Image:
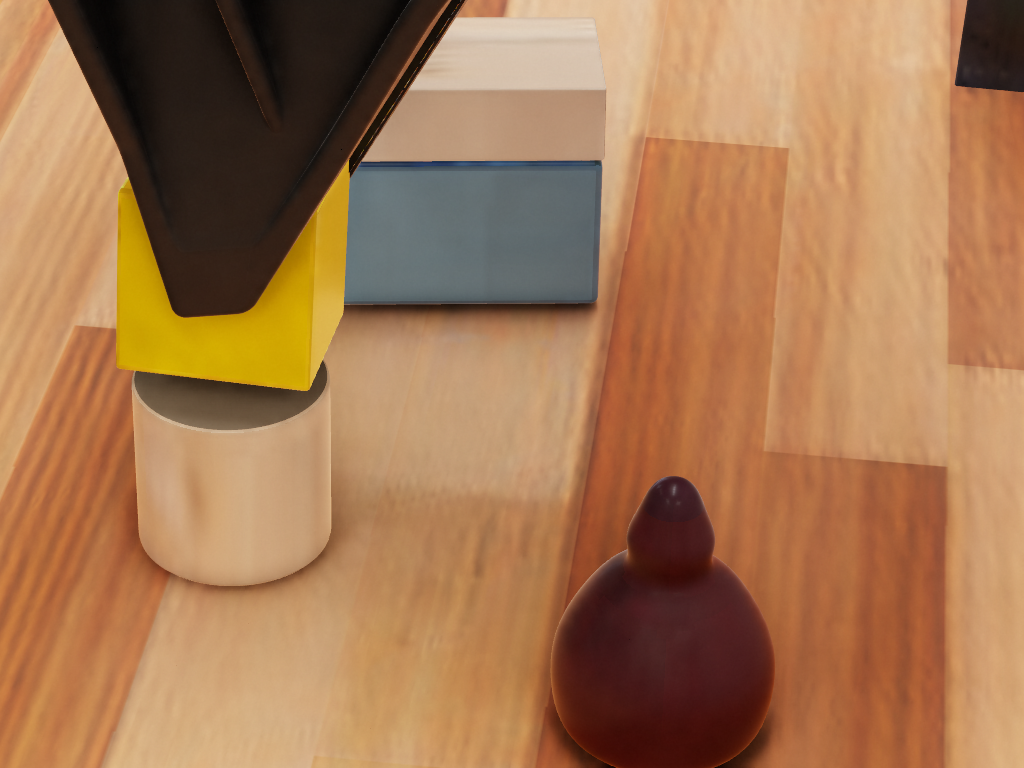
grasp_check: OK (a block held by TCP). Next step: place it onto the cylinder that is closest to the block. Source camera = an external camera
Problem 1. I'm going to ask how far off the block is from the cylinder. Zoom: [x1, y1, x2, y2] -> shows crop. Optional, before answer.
[50, 140, 470, 560]
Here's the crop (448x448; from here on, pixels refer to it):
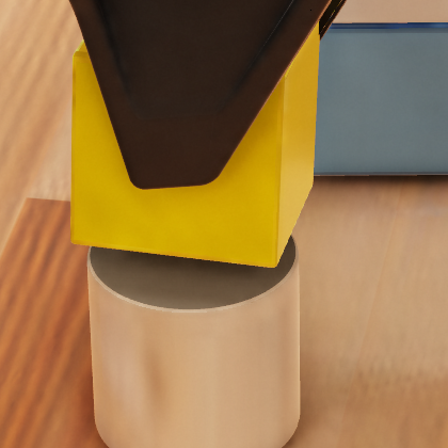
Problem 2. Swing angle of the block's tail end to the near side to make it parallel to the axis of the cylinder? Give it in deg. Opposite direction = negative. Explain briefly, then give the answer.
Bottom at (194, 215)
10 mm back along its center line: (196, 151)
If it were straight, that would be at (192, 155)
The difference has a component of 4.0 px to the far side
At about 3.67 px/mm, that's 4.0 / 3.67 = 1.1 mm
Its tail end leans asin(1.1 / 10) = 6° that way, so its bottom points to the near side
So: 6
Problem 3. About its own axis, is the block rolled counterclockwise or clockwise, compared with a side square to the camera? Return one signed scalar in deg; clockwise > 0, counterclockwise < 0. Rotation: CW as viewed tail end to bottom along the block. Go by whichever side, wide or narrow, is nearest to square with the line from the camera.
12
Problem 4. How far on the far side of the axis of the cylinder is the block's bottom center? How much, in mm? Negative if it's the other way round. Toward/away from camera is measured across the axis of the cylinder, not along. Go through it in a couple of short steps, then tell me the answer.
Bottom at (194, 215), cylinder at (193, 251)
Gap along the axis ≈ 6.5 mm
Pushed straight on, it lands at (195, 253)
Its miss has a component of 1.8 px to the near side
Scale that way ≈ 3.78 px/mm
Offset = 1.8 / 3.78 = 0.5 mm
So: -0.5
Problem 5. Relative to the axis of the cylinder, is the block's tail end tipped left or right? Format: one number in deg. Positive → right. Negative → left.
3
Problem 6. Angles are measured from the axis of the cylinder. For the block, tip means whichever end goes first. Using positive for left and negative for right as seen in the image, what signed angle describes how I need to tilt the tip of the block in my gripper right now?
-3°
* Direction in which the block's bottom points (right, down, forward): [-0.07, 0.89, 0.45]
